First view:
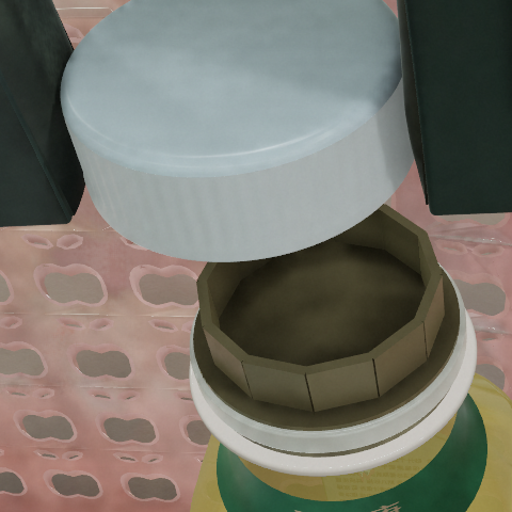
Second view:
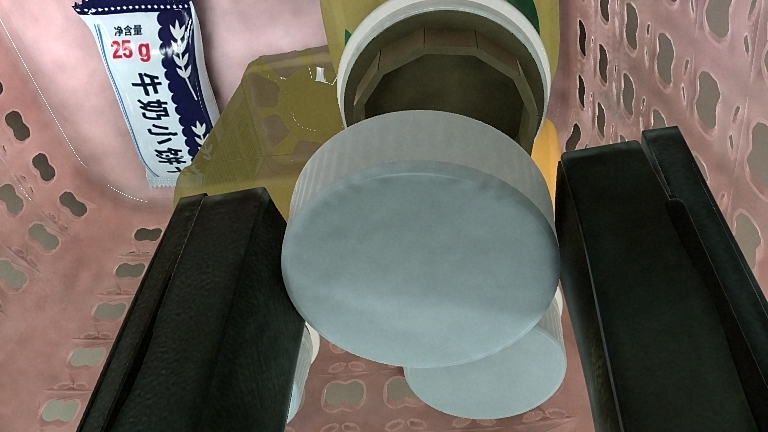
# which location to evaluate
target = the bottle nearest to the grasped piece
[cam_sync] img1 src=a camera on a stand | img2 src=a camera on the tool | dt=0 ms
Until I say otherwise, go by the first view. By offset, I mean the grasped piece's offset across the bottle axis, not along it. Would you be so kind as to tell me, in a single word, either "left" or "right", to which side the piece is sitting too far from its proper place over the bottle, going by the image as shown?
left

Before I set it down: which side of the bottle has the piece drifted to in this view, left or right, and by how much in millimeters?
Left, 4.5 millimeters
